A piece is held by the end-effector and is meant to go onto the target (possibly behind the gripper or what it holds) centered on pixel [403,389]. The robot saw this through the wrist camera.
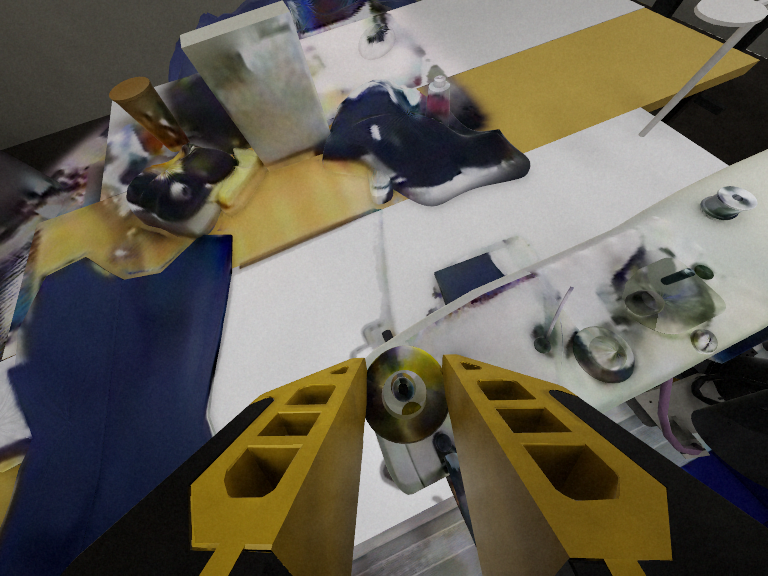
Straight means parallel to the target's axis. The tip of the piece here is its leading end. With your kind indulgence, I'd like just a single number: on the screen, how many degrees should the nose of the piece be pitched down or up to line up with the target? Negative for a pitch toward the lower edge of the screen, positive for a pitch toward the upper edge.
-11°
